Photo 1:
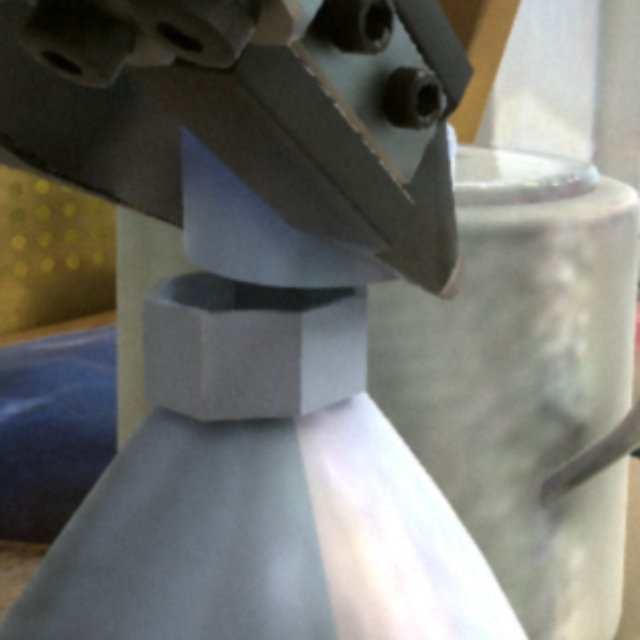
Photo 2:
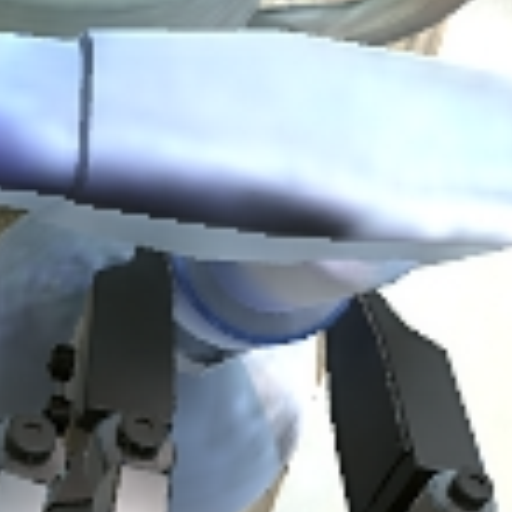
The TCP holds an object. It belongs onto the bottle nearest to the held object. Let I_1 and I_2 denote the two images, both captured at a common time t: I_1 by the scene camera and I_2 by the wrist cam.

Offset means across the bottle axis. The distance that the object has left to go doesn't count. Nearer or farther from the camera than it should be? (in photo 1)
farther
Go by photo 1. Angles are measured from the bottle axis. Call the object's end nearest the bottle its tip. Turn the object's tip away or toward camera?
toward
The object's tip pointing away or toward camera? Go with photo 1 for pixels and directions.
away
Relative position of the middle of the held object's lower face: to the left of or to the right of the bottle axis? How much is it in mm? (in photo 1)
Right, 7 mm
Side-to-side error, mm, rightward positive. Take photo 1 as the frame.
7 mm
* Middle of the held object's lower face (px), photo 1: (322, 242)
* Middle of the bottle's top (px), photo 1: (262, 287)
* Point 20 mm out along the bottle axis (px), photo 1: (263, 126)
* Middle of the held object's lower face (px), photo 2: (242, 256)
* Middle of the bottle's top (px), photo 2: (204, 290)
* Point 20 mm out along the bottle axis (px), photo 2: (232, 263)
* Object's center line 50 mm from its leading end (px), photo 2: (360, 204)
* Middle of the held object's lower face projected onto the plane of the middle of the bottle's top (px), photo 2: (234, 263)
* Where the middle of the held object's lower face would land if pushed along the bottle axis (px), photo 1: (322, 282)
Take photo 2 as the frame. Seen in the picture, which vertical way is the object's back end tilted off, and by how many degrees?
Down, 6°
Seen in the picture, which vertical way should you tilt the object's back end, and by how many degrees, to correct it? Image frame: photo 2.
Up, 6°
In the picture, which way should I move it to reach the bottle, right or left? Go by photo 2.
left
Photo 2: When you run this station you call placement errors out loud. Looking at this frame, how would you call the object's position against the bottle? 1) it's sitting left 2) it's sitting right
2
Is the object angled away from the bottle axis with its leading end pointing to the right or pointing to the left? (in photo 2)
Left
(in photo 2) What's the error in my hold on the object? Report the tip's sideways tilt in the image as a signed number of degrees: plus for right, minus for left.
-4°
